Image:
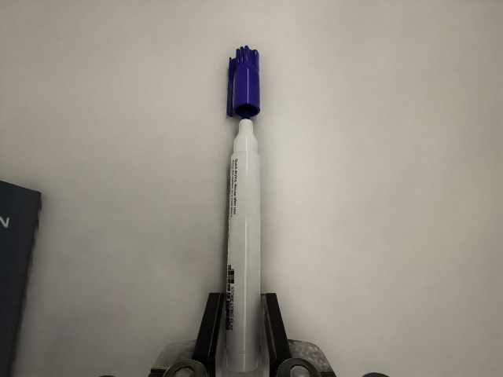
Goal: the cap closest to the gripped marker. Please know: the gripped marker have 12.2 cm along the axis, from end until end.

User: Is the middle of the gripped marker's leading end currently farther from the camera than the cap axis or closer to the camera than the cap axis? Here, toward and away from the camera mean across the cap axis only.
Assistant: closer

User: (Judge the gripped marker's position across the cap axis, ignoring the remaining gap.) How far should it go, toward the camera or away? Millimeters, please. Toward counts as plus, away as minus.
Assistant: -2.0 mm

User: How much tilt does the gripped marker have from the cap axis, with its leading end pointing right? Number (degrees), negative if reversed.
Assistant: 0

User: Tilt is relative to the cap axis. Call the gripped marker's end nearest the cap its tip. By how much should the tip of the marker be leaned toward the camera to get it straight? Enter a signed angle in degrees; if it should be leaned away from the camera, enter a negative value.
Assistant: 5°

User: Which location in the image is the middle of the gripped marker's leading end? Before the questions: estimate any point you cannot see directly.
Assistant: (246, 111)

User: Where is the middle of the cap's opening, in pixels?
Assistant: (246, 110)

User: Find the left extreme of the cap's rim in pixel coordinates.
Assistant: (234, 110)

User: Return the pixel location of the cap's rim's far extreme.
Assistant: (246, 116)

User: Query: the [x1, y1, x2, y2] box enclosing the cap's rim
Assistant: [235, 104, 257, 116]

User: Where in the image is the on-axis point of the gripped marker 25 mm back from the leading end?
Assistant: (245, 151)

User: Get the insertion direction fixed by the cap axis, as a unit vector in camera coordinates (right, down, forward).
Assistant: [0.00, -0.97, 0.23]

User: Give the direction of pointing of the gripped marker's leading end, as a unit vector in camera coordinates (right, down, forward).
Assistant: [0.01, -0.95, 0.32]

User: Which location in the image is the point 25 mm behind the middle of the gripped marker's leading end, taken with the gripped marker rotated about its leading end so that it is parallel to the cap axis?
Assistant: (245, 153)

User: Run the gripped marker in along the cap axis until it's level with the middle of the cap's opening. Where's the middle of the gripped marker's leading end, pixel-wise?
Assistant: (246, 108)

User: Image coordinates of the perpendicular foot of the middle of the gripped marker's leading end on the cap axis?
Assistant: (246, 113)
